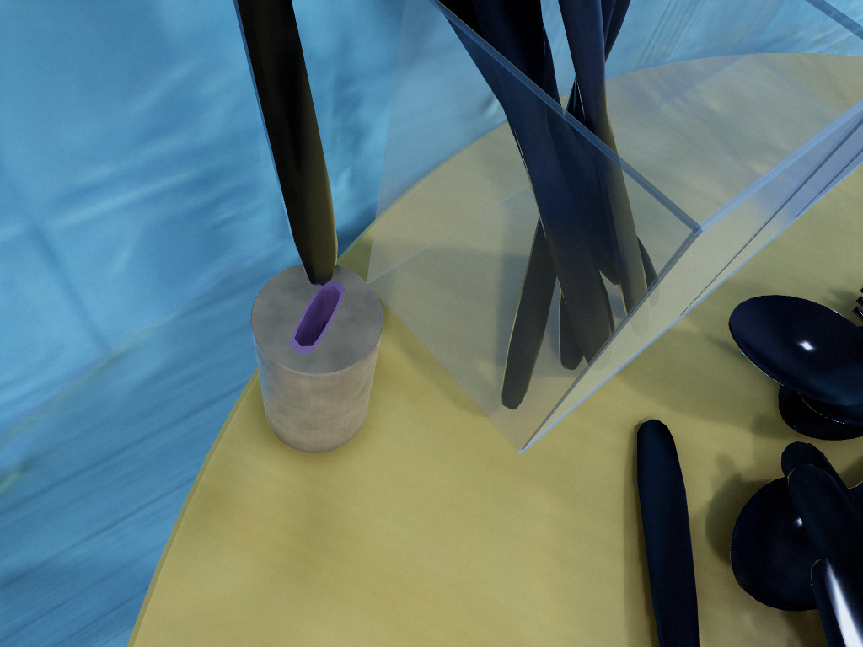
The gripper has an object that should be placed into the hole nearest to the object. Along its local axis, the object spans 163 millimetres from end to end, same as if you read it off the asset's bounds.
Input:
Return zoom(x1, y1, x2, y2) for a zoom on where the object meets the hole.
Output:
zoom(150, 70, 460, 380)
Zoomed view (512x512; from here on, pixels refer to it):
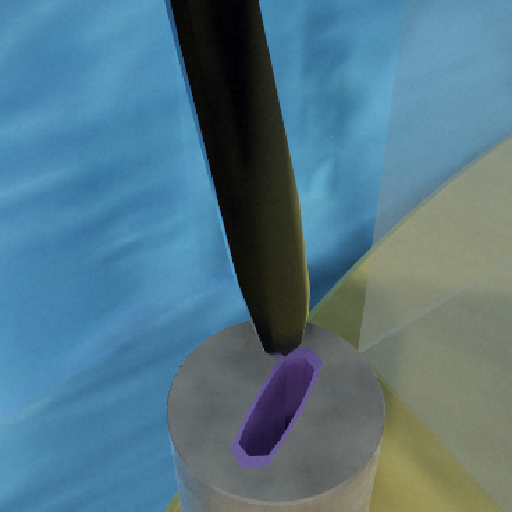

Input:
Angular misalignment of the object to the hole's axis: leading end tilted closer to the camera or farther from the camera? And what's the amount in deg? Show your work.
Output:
If it were straight, the object would be seen about 33° from end-on
It's seen about 37° from end-on
Its top leans 37 - 33 = 4° farther from the camera, so its leading end points closer to the camera
So: 4° closer

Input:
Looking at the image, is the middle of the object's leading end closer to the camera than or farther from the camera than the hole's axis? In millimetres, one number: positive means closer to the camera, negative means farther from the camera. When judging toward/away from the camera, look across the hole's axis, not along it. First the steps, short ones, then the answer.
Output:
Leading end at [289, 341], hole at [277, 405]
Gap along the axis ≈ 7.7 mm
Pushed straight in, it lands at [288, 373]
Its miss has a component of 32.5 px farther from the camera
Scale that way ≈ 6.63 px/mm
Offset = 32.5 / 6.63 = 4.9 mm
So: -4.9

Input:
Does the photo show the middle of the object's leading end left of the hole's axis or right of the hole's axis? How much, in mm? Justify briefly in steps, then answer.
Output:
Leading end at [289, 341], hole at [277, 405]
Gap along the axis ≈ 7.7 mm
Pushed straight in, it lands at [288, 373]
Its miss has a component of 10.4 px right
Scale that way ≈ 7.82 px/mm
Offset = 10.4 / 7.82 = 1.3 mm
So: 1.3 mm right

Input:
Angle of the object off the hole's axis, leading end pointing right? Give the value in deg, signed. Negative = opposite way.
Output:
8

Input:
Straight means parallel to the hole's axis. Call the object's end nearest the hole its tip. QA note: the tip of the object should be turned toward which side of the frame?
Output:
Left
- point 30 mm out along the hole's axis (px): [279, 262]
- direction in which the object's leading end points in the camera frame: [-0.01, 0.54, 0.84]
